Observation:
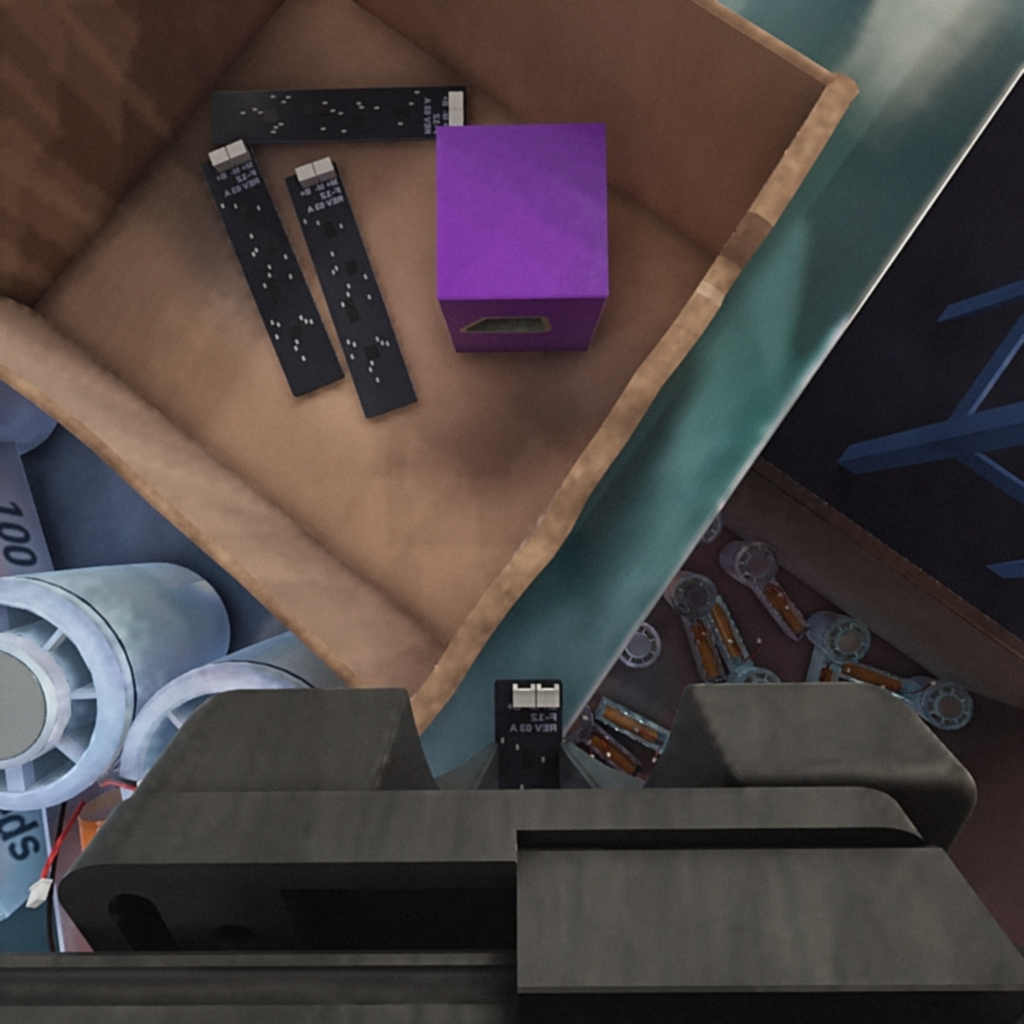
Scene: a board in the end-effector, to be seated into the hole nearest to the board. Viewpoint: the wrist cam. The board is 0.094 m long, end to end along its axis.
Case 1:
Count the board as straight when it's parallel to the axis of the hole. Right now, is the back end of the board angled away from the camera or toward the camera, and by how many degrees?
Away from the camera, 9.9 degrees
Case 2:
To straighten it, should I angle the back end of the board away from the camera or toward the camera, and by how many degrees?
Toward the camera, 9.9 degrees
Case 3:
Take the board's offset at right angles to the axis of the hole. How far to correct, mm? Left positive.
5.7 mm
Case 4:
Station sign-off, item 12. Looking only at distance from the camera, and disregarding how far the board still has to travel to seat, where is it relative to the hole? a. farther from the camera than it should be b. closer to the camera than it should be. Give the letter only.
b
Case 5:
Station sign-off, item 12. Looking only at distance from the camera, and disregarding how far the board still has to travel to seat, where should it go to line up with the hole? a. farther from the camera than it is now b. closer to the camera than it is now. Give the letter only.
a
